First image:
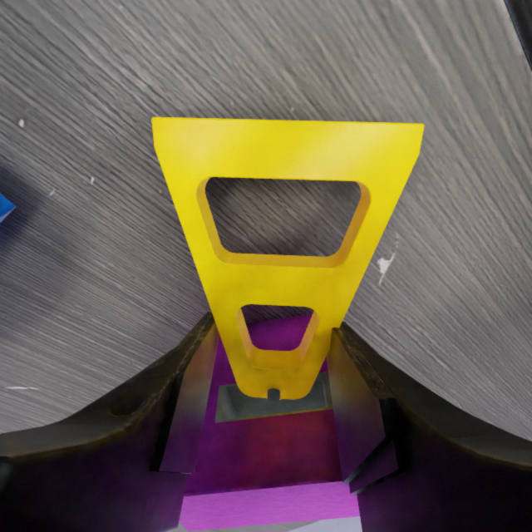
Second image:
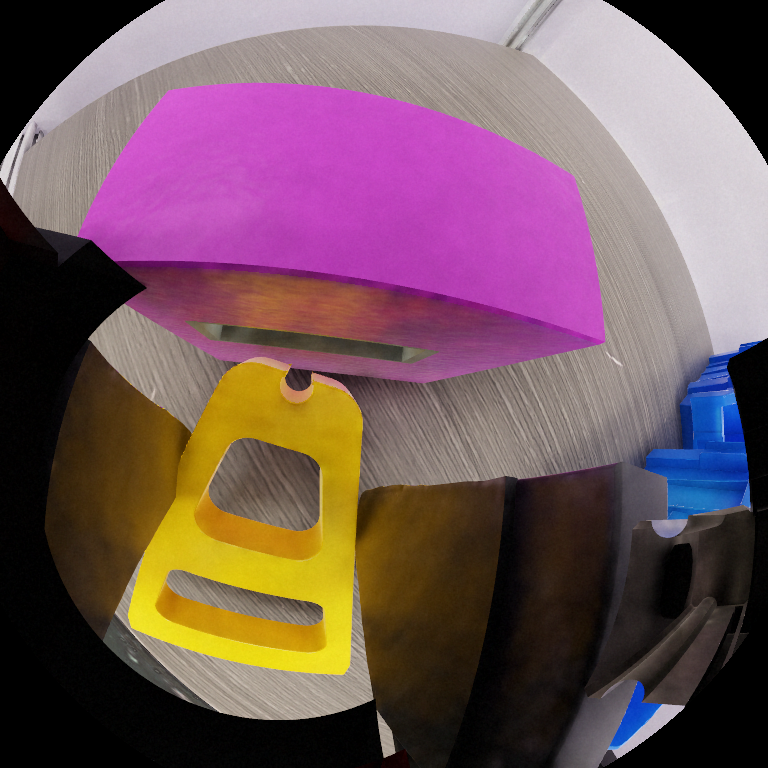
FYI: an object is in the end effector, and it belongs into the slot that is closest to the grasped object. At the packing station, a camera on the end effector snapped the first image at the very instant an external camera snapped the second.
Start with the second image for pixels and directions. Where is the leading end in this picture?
(301, 370)
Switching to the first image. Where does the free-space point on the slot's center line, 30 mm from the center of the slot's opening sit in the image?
(262, 360)
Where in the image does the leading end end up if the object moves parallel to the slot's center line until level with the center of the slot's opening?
(276, 396)
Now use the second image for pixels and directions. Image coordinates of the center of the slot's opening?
(310, 343)
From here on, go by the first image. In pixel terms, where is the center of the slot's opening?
(273, 396)
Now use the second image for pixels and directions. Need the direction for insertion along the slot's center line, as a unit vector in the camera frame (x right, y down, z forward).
[0.09, -0.99, 0.10]
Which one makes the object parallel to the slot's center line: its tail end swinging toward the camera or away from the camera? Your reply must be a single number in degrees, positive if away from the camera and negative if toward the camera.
-14
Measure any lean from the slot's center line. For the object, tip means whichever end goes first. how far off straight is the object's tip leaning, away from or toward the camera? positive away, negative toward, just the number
-14°
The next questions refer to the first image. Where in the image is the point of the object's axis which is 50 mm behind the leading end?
(277, 302)
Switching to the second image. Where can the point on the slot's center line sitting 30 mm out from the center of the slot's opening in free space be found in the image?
(299, 461)
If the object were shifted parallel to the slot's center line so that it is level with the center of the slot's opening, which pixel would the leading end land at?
(305, 342)
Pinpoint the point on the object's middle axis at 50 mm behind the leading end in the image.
(258, 529)
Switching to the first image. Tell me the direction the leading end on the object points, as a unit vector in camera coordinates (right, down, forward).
[-0.03, 0.93, 0.36]
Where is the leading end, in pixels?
(273, 388)
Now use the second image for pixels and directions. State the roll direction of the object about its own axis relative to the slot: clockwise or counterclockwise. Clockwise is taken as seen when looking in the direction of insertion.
Clockwise
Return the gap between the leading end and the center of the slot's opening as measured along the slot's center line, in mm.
7.1 mm
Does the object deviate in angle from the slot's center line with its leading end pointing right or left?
Right
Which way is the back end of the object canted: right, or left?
It's canted left.
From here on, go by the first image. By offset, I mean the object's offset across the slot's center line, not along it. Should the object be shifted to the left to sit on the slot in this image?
Yes
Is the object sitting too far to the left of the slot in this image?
No
